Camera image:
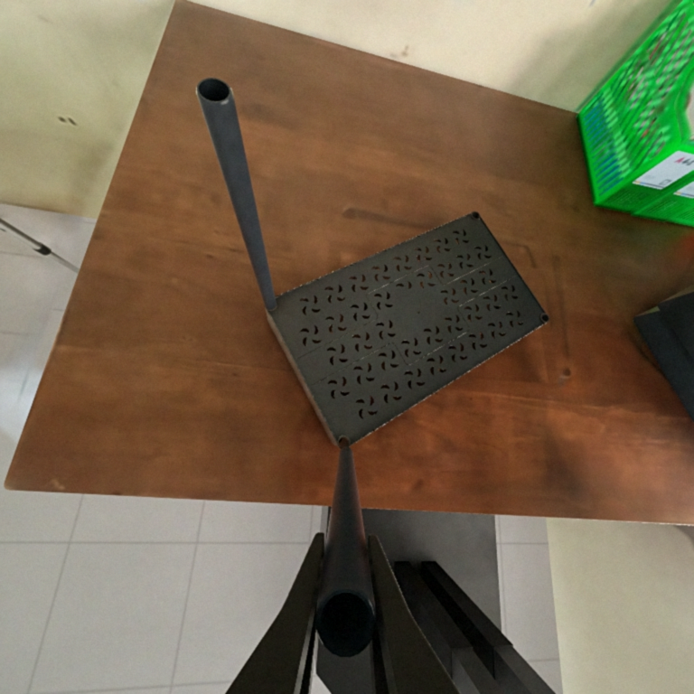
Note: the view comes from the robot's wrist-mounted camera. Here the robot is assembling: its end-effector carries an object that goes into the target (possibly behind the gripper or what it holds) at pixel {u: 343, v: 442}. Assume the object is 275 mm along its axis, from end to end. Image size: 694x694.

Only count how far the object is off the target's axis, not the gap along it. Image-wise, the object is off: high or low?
Low
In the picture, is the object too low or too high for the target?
It's too low in the picture.
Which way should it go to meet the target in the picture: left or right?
Left
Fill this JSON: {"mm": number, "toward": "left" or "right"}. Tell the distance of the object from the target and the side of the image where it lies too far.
{"mm": 2.4, "toward": "right"}
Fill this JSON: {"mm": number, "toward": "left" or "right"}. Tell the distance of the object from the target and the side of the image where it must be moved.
{"mm": 2.4, "toward": "left"}
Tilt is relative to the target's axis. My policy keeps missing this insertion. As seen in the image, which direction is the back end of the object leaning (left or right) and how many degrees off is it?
Left, 9 degrees
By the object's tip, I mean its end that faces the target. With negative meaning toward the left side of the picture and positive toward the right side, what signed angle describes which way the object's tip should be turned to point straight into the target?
-9°
